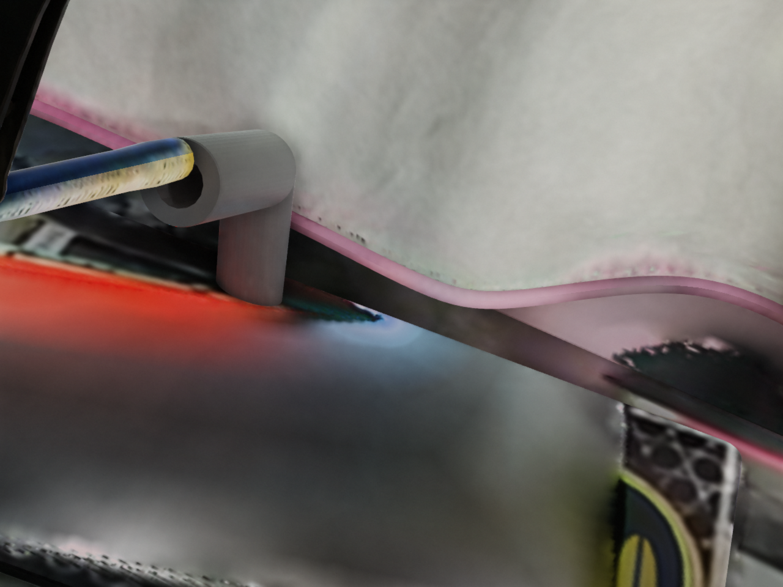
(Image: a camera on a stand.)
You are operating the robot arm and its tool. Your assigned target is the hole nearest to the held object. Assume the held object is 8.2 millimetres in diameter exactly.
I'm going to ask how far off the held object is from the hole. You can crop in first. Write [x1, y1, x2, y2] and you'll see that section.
[40, 70, 230, 260]
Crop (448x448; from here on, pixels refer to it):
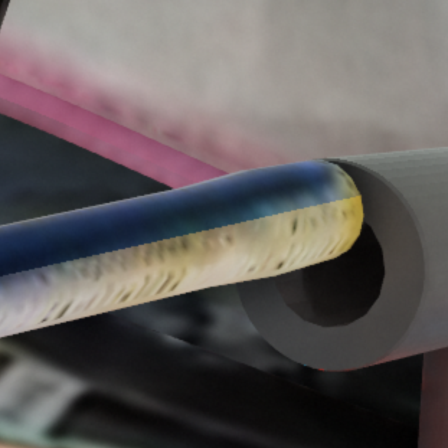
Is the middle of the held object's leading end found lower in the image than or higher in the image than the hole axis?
higher
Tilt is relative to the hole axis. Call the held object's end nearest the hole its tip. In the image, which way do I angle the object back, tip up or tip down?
Tip down
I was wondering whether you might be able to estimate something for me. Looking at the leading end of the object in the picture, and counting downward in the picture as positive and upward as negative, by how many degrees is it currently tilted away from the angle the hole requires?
-3°
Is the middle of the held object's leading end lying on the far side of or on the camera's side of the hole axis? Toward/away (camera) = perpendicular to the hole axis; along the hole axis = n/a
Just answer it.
camera's side
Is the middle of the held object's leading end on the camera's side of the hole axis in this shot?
yes
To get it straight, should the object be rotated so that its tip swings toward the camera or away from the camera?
Away from the camera
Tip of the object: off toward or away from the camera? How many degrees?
Toward, 6°
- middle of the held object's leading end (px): x=319, y=209
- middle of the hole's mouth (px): x=328, y=265
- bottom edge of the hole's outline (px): x=338, y=327
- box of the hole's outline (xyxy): [271, 203, 385, 327]
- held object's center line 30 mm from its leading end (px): x=94, y=259
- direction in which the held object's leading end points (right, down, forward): [0.38, -0.21, 0.90]
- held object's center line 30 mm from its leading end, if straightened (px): x=131, y=233
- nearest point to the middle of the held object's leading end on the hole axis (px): x=318, y=267
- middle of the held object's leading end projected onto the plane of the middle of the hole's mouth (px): x=328, y=208
